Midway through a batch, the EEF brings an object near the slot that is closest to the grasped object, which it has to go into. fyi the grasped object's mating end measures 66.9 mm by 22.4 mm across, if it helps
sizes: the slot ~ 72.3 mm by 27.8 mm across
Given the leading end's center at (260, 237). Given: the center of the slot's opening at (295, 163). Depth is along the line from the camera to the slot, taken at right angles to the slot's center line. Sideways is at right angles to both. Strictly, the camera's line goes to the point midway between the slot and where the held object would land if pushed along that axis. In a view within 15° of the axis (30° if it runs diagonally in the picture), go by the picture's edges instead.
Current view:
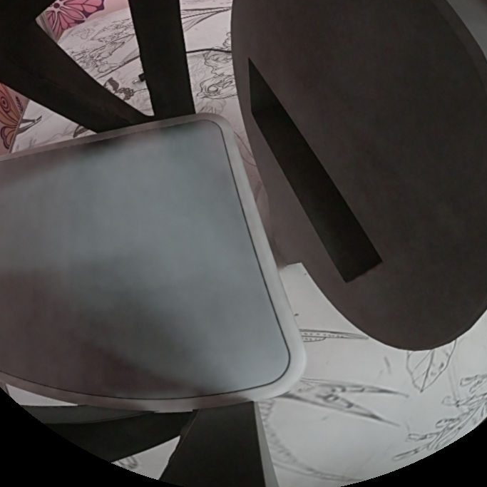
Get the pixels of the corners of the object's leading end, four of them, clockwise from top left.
(229, 114), (314, 368), (294, 353), (233, 161)
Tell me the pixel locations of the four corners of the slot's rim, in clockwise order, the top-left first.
(248, 56), (385, 266), (345, 284), (251, 113)
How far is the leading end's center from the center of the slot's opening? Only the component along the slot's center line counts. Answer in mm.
17.6 mm
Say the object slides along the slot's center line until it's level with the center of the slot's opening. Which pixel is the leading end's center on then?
(325, 209)
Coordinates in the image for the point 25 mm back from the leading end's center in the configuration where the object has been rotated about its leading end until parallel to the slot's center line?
(159, 270)
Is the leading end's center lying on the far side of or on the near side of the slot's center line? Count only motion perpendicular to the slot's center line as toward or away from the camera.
near side
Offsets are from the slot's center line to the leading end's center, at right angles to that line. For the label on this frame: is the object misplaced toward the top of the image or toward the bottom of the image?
Bottom
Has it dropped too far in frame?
Yes
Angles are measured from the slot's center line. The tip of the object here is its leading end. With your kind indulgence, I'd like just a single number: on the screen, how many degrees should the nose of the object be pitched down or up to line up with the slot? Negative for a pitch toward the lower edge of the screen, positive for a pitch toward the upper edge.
+7°
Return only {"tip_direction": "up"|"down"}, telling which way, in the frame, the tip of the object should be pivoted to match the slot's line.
{"tip_direction": "up"}
